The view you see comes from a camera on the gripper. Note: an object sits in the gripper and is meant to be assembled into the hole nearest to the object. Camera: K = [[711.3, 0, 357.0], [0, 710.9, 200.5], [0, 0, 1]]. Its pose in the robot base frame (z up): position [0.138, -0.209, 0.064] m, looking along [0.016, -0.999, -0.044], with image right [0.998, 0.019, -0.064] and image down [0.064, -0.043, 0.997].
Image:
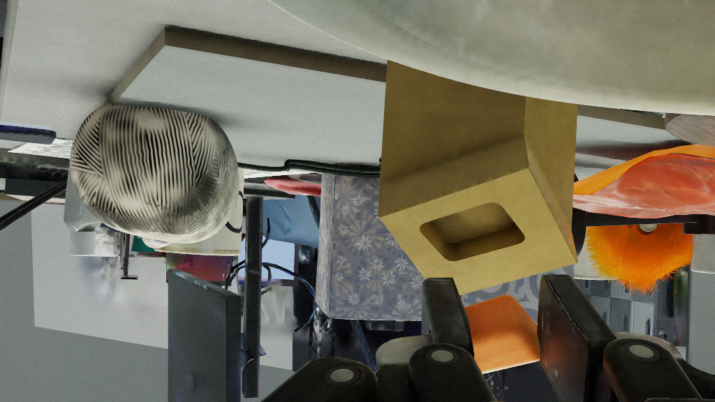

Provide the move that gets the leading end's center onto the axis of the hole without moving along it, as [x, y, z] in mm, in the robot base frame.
[-2.1, -0.4, 0.3]
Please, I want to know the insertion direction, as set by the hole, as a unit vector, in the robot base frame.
[0.02, -0.67, -0.74]
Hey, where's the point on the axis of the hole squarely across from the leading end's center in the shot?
[478, 318]
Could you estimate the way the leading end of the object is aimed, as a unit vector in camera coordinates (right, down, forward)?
[0.06, -0.67, 0.74]
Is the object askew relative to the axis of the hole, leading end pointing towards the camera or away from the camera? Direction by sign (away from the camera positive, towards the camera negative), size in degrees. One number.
+3
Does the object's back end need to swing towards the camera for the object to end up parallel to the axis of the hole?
no
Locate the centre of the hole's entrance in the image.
[472, 233]
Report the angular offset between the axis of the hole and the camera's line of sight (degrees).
48 degrees
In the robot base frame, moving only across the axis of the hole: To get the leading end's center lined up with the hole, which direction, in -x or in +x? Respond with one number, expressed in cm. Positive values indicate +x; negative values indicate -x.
-0.21
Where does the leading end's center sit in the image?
[487, 318]
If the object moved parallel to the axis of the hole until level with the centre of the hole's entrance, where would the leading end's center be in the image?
[479, 232]
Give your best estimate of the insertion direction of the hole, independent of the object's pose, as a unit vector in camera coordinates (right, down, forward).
[0.06, -0.71, 0.70]
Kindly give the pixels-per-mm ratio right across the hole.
3.5
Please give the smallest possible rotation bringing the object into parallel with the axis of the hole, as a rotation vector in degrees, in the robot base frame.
[3, 0, 0]
